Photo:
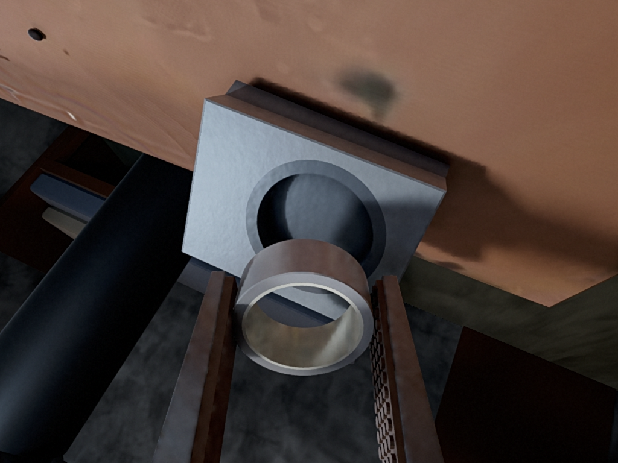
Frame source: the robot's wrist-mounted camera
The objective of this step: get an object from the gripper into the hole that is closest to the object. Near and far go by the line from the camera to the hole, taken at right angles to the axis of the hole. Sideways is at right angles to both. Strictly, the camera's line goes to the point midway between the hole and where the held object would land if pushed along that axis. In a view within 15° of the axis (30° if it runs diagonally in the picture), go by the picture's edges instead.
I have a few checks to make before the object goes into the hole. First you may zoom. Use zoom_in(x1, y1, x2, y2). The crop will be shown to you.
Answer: zoom_in(130, 70, 460, 400)
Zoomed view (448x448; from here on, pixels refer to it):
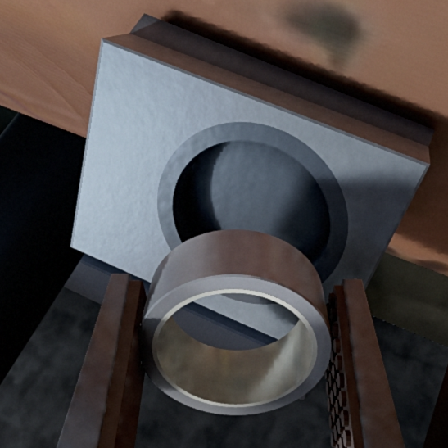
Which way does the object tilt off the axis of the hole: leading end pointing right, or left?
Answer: Left
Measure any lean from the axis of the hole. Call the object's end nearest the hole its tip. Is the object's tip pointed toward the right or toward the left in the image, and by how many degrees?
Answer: Toward the left, 18°
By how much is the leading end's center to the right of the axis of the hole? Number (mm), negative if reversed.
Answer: 9.0
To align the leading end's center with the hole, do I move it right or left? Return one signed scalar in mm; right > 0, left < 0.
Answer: -9.0
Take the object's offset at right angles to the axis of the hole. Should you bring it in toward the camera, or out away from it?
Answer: In toward the camera
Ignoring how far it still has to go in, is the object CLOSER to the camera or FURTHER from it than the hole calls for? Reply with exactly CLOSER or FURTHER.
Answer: FURTHER
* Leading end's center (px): (236, 301)
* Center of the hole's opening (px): (247, 219)
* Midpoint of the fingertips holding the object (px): (236, 298)
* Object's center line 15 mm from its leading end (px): (235, 342)
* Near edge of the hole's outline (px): (287, 153)
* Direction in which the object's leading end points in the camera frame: [0.01, -0.53, 0.85]
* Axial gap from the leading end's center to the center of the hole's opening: 19.0 mm
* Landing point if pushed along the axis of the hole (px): (255, 266)
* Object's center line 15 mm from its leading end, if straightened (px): (217, 335)
